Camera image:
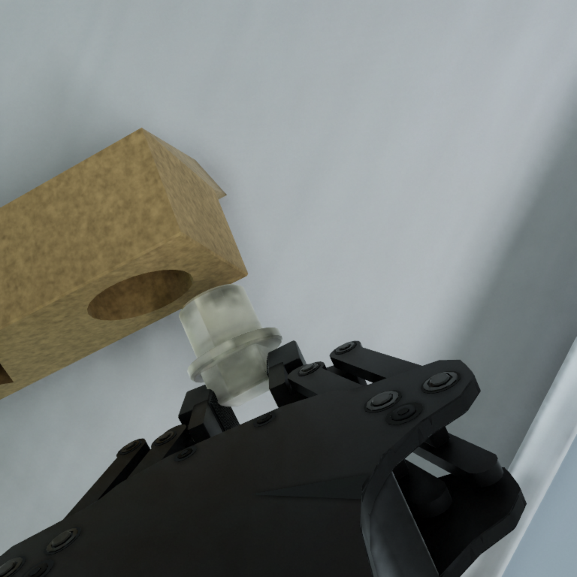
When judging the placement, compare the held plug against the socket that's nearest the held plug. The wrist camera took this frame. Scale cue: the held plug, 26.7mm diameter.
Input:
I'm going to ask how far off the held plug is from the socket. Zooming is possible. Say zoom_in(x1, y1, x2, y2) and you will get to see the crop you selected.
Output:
zoom_in(40, 120, 380, 460)
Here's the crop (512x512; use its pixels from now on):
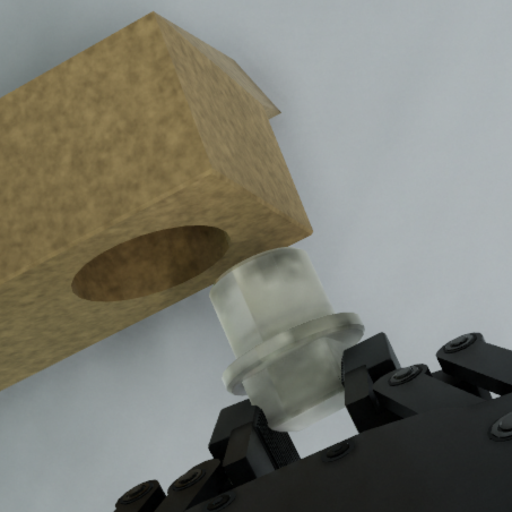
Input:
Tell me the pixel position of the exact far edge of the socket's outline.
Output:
(165, 289)
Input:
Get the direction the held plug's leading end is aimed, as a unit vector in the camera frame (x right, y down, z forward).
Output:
[-0.43, -0.86, 0.28]
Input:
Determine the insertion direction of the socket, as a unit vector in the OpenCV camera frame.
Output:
[-0.37, -0.88, 0.30]
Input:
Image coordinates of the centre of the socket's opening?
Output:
(153, 265)
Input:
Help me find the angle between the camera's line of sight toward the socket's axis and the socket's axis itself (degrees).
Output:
69°
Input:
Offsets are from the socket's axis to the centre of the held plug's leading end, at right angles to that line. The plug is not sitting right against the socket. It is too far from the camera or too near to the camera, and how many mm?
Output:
Too near to the camera, by 1.2 mm.
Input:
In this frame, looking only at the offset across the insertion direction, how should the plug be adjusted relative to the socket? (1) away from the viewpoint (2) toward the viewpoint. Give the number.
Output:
1
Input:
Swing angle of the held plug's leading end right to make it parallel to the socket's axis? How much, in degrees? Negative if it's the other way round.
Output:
+3
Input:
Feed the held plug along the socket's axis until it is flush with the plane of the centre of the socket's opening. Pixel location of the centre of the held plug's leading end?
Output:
(242, 231)
